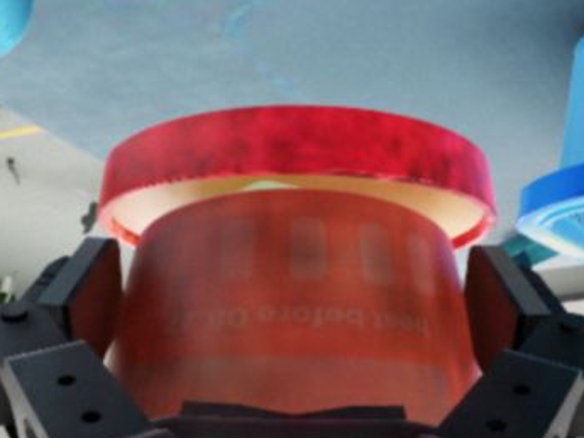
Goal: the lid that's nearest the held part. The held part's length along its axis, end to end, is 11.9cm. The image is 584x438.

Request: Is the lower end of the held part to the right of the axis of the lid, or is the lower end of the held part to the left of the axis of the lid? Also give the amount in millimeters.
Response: 0.6 mm left
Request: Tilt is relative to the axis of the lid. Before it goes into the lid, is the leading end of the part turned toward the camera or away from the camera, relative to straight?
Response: away
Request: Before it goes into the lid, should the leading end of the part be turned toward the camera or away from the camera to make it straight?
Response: toward
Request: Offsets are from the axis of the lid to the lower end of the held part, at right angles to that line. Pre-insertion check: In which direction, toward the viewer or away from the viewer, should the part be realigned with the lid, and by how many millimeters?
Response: Away from the viewer, 15.6 mm
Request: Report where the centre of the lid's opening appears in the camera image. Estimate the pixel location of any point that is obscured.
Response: (296, 237)
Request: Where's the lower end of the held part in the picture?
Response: (294, 261)
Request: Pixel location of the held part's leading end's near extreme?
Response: (294, 184)
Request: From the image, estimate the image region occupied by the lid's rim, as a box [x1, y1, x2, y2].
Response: [106, 175, 484, 272]
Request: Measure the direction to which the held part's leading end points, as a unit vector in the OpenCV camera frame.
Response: [0.03, -0.82, 0.57]
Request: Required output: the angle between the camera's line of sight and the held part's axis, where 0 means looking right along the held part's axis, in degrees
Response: 67.3
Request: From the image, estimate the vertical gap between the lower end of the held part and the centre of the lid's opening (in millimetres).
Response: 10.6
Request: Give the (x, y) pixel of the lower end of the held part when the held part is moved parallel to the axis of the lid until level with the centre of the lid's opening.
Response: (294, 223)
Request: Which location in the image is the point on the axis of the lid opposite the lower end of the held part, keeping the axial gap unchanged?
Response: (296, 272)
